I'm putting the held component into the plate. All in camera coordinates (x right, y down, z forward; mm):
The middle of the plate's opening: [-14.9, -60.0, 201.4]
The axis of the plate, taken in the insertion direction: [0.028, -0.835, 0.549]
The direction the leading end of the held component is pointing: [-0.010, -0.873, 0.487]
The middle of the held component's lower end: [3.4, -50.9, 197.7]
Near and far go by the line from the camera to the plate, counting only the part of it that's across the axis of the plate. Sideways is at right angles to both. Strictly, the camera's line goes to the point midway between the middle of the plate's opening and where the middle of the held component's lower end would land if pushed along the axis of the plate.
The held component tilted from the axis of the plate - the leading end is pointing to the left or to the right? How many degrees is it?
2.5° left

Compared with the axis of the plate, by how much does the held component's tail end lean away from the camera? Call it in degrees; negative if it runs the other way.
4.0

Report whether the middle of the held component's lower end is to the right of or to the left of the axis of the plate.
Right

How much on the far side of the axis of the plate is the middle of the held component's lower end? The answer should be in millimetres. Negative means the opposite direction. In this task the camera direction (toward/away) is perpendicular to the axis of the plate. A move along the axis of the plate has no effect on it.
0.5
